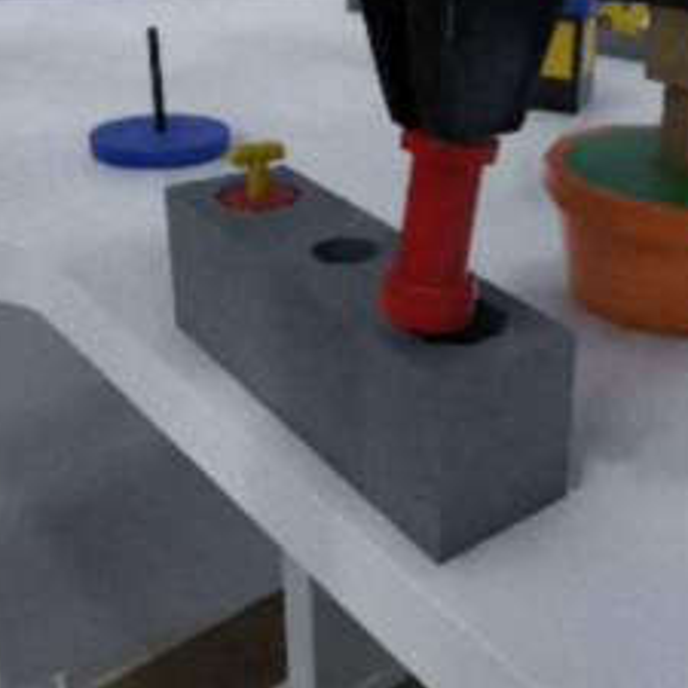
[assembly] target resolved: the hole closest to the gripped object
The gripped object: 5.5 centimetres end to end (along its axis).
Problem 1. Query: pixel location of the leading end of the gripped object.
(425, 315)
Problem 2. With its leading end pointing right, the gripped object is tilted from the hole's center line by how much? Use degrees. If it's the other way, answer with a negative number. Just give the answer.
-7
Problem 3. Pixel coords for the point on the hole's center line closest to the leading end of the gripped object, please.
(456, 306)
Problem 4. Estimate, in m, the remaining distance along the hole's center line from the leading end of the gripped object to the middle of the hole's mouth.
0.0034 m
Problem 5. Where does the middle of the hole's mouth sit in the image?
(456, 320)
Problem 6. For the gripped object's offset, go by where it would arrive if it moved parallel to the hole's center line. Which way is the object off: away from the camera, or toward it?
toward
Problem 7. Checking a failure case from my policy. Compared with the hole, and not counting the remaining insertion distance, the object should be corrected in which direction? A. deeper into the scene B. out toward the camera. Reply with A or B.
A
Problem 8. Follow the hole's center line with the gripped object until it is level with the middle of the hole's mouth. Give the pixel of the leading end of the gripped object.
(425, 329)
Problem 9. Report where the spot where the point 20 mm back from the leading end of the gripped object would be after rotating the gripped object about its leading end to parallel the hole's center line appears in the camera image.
(426, 228)
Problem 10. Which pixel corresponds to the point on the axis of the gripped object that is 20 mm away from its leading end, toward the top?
(438, 227)
